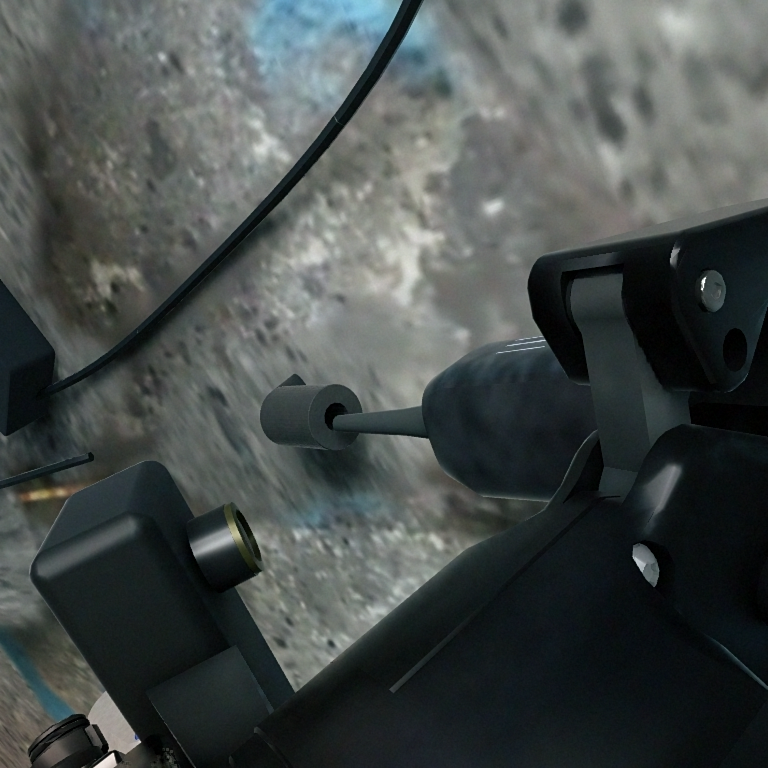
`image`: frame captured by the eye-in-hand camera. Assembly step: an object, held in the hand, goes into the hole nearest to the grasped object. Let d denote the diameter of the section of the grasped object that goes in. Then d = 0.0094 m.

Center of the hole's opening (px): (336, 417)
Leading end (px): (339, 423)
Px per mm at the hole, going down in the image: 2.2
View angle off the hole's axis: 35°

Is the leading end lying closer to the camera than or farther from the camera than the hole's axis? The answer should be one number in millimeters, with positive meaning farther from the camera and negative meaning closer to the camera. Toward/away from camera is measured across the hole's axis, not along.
-3

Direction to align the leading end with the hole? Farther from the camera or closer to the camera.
Farther

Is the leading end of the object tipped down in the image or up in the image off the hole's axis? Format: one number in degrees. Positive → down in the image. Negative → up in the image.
2

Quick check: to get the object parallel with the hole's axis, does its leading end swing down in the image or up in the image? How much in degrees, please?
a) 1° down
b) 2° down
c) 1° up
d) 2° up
d

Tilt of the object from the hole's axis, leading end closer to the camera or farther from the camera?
Closer

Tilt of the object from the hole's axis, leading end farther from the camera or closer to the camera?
Closer
